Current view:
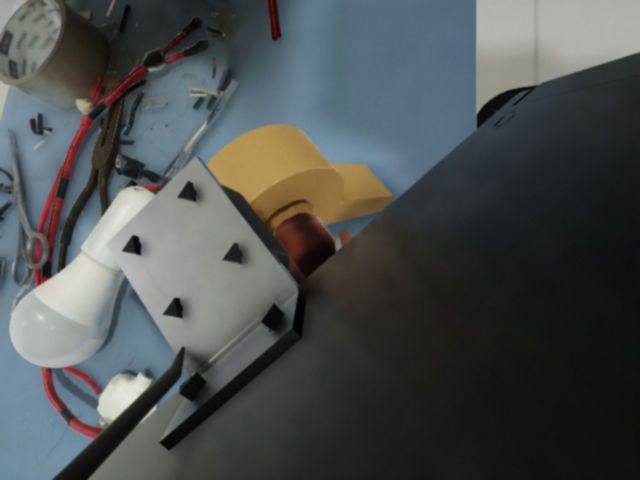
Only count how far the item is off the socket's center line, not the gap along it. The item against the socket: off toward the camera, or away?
toward the camera
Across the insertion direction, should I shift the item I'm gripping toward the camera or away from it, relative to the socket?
I should shift it away from the camera.
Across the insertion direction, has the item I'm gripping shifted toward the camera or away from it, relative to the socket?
It has shifted toward the camera.
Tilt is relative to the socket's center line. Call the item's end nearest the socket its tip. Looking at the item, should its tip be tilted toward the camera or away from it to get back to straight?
toward
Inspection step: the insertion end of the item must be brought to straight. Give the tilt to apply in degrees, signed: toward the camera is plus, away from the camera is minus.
4.3°
